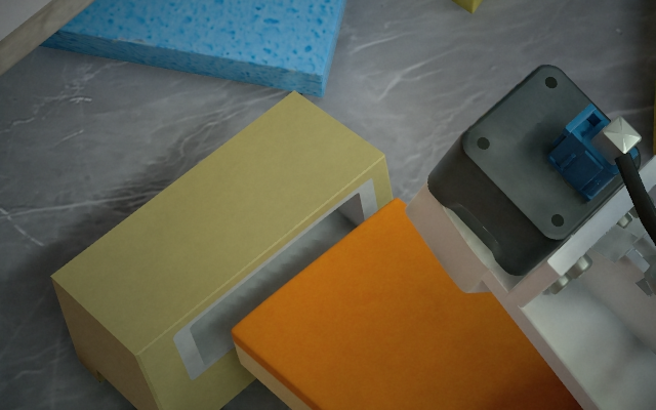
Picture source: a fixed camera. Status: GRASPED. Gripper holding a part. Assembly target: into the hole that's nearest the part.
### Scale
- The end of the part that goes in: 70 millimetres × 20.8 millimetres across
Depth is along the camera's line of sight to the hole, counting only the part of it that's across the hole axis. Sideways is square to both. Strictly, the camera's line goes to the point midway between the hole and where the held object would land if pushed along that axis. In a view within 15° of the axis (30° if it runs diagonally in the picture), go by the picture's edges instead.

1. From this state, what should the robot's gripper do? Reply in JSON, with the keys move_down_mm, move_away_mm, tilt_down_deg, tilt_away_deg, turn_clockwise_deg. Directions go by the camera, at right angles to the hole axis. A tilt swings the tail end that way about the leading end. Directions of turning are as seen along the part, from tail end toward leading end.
{"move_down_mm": 7.1, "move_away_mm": -0.5, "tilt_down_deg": -1, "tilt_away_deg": -1, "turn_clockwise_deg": -1}
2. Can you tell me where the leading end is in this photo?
[317, 277]
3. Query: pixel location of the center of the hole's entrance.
[282, 277]
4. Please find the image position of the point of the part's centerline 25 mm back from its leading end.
[371, 322]
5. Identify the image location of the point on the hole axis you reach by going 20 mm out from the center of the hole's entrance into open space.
[323, 312]
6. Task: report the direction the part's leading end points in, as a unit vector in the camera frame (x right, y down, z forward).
[-0.66, -0.53, 0.54]
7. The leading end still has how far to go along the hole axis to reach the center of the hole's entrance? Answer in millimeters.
9.9 mm
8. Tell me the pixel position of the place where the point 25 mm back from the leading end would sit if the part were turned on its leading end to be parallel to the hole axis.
[371, 321]
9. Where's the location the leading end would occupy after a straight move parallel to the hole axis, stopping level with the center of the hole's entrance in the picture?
[296, 261]
